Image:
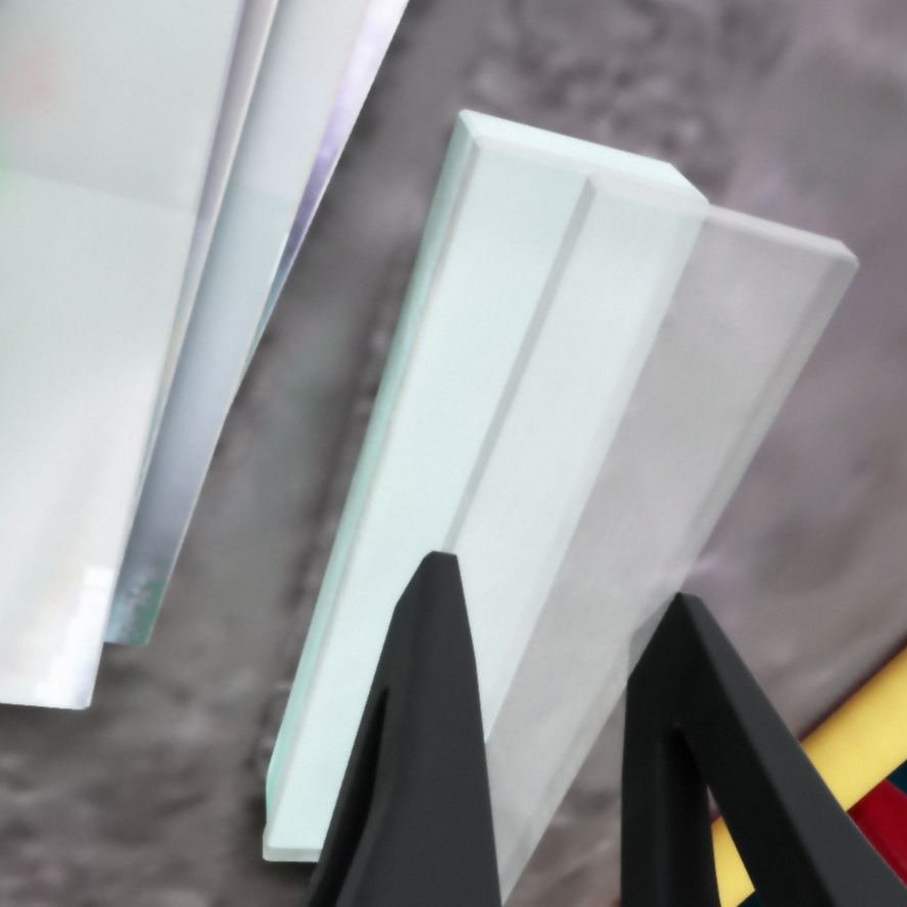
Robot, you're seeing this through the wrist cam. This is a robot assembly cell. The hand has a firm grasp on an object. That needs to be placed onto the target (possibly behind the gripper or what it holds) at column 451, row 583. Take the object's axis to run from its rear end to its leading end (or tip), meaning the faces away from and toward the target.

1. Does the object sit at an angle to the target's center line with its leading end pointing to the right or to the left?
right
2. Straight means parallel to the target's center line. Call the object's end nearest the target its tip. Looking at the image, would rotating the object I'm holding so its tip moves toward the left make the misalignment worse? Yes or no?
No
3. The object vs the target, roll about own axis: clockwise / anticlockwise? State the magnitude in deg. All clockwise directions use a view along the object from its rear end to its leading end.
1° clockwise
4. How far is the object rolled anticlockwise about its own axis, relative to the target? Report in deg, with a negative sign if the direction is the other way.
-1
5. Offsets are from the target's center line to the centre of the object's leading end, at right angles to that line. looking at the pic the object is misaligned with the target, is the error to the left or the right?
to the right
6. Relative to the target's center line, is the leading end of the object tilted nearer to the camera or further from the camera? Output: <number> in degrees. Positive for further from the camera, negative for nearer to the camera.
-1
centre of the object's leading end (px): (527, 620)
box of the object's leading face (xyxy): [309, 168, 844, 894]
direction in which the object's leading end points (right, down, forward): [-0.13, -0.54, 0.83]
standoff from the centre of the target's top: 10.5 mm
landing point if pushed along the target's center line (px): (510, 566)
